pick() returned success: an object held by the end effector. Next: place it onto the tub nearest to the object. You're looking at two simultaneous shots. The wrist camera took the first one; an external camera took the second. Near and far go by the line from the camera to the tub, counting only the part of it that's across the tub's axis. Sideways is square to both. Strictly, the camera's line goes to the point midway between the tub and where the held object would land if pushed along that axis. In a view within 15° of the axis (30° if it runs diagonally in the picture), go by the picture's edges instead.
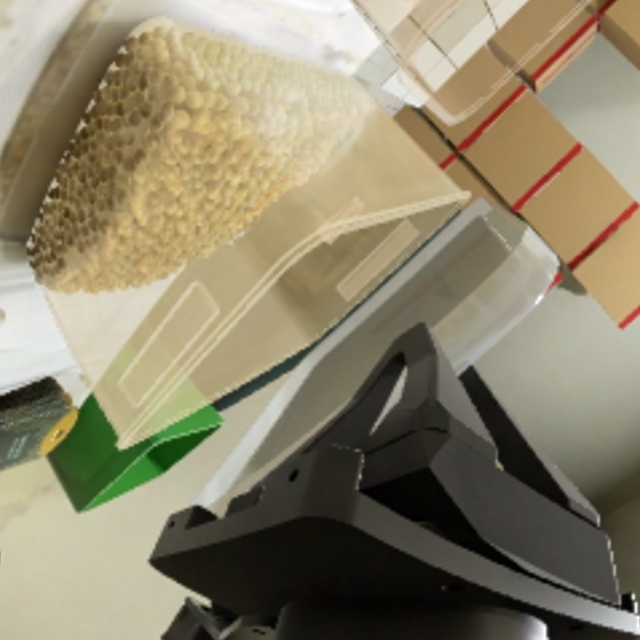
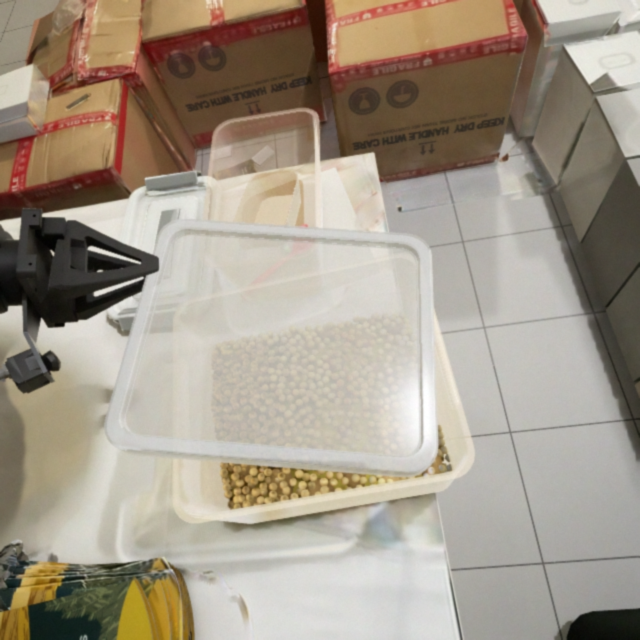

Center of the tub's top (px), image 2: (305, 375)
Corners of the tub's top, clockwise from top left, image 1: (313, 233), (477, 191), (317, 340), (109, 457)
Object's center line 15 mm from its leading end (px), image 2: (283, 330)
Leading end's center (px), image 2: (284, 337)

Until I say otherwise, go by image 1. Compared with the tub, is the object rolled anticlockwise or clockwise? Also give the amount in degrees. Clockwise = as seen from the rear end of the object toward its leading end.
Clockwise, 13°

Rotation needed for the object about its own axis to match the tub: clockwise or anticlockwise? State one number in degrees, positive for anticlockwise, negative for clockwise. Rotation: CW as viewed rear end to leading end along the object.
13
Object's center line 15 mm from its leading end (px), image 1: (380, 345)
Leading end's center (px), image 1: (363, 328)
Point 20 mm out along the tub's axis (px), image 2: (300, 368)

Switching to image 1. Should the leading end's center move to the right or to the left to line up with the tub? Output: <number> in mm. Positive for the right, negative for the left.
-17.7

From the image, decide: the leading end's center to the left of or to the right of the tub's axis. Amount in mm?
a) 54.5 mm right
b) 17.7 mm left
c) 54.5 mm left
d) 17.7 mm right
d
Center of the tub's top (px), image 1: (316, 313)
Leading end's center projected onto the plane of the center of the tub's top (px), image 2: (291, 350)

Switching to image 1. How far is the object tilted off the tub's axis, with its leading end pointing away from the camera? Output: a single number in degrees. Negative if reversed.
-9

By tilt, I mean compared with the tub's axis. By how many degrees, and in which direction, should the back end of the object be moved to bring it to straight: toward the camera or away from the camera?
9°, toward the camera

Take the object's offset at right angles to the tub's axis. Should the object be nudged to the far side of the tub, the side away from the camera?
Yes

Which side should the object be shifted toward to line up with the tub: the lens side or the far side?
the far side
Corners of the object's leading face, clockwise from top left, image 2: (167, 228), (427, 245), (434, 479), (105, 452)
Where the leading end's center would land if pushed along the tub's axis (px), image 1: (334, 292)

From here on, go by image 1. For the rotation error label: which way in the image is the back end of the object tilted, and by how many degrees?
Right, 5°
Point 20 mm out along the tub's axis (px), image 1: (334, 336)
